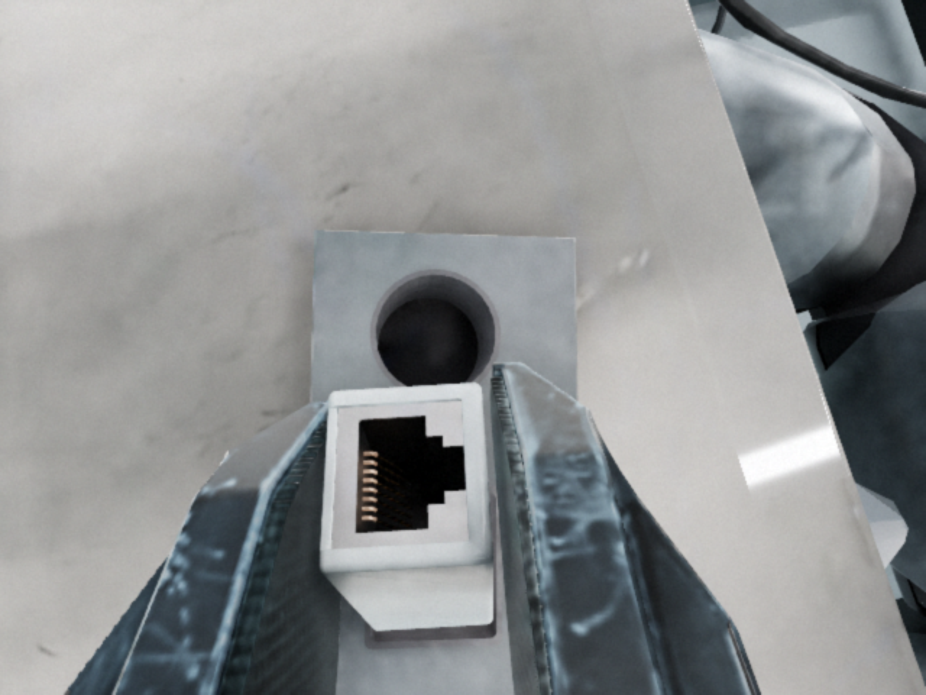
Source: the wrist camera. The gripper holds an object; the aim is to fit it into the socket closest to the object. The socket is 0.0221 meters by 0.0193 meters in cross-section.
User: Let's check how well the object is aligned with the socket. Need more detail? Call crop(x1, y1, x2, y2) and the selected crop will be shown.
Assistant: crop(290, 325, 660, 695)
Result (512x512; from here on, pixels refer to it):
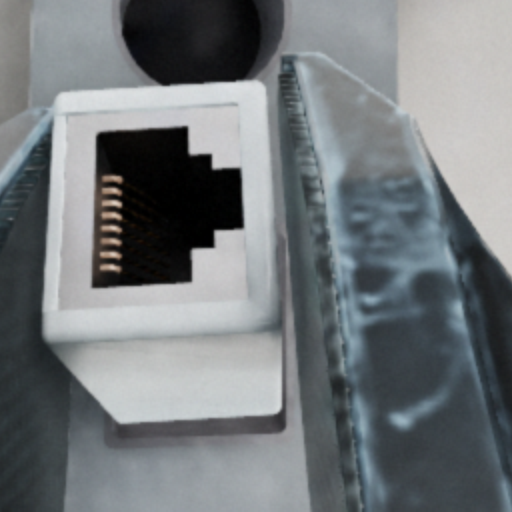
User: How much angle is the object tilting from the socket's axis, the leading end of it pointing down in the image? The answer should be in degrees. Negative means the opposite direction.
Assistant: 25
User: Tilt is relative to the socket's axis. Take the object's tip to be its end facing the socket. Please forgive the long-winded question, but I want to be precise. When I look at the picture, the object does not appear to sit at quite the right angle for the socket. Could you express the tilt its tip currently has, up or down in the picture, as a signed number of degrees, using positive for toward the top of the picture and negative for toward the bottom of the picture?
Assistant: -25°
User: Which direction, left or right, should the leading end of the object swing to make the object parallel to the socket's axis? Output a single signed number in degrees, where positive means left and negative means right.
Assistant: 8
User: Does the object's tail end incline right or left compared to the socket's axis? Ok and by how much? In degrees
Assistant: 8 deg left
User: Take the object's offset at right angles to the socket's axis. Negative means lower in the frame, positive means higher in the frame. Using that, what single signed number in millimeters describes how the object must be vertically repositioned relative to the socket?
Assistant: -3 mm
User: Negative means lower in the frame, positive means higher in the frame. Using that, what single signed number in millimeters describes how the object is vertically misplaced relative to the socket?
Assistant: +3 mm
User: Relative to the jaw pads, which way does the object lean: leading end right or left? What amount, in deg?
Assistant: 1 deg right
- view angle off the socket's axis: 12 deg
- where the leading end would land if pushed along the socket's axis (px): (192, 308)
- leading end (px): (196, 321)
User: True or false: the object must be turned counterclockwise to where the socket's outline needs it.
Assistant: False
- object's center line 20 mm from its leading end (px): (178, 262)
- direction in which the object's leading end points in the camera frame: [0.04, 0.52, 0.86]
